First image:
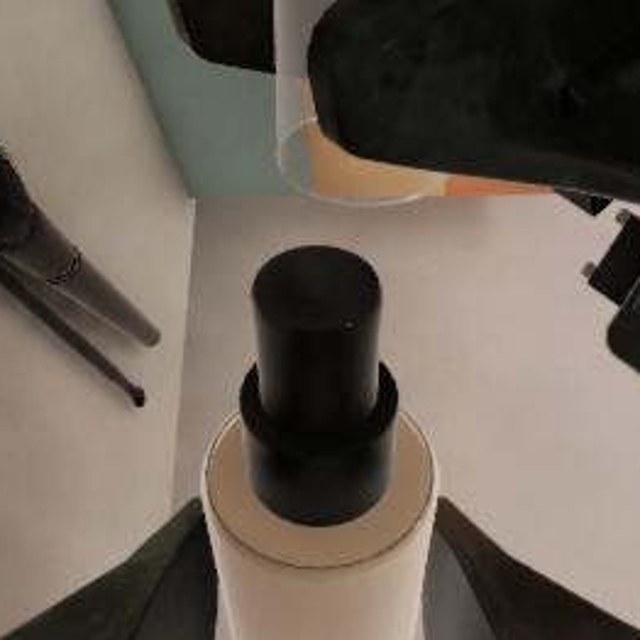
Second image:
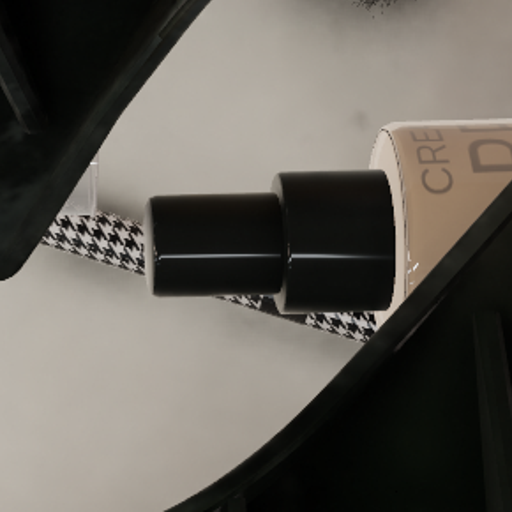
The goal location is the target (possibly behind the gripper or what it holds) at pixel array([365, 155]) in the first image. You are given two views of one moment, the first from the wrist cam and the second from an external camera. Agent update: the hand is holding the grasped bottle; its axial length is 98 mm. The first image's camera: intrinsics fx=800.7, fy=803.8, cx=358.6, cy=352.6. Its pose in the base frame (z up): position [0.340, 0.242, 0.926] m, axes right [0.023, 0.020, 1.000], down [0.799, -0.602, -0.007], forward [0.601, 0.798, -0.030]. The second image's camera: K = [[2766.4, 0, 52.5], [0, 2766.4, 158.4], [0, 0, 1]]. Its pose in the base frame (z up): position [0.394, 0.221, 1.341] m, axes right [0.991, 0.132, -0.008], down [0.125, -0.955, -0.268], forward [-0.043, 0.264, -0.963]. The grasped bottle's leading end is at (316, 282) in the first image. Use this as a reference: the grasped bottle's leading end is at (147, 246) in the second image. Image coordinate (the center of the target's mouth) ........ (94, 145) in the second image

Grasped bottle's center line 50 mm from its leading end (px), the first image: (321, 508)
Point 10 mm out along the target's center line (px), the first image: (362, 221)
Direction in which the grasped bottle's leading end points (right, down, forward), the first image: [0.02, -0.68, -0.73]
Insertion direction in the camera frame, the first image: [0.02, -0.71, -0.70]
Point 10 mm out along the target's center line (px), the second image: (157, 146)
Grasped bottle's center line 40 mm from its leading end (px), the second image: (399, 239)
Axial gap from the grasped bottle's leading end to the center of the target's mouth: 8.6 mm
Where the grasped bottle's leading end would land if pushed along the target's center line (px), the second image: (93, 246)
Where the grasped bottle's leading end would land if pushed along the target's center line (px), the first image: (315, 224)
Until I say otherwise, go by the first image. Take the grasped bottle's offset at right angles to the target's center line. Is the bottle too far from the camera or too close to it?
Too close to the camera, by 14.8 mm.
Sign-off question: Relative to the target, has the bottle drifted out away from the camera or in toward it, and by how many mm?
In toward the camera, 14.8 mm
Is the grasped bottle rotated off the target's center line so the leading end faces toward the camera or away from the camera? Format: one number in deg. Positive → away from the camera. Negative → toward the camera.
-2
